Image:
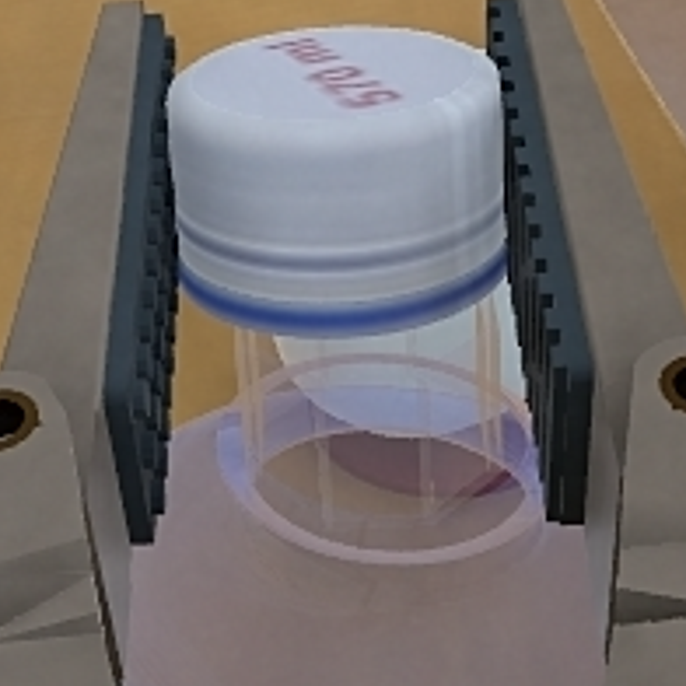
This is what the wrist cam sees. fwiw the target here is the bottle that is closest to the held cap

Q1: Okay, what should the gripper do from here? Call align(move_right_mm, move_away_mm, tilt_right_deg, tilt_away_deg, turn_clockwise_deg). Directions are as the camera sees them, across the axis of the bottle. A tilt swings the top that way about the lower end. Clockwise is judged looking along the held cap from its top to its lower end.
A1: align(1.7, -2.9, 0, -7, 0)
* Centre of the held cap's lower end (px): (343, 263)
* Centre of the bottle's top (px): (363, 308)
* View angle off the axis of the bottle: 57 degrees
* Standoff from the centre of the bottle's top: 3.7 mm
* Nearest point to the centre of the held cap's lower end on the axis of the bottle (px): (361, 277)
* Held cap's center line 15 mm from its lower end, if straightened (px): (335, 133)
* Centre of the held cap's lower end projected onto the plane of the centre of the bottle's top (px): (345, 294)
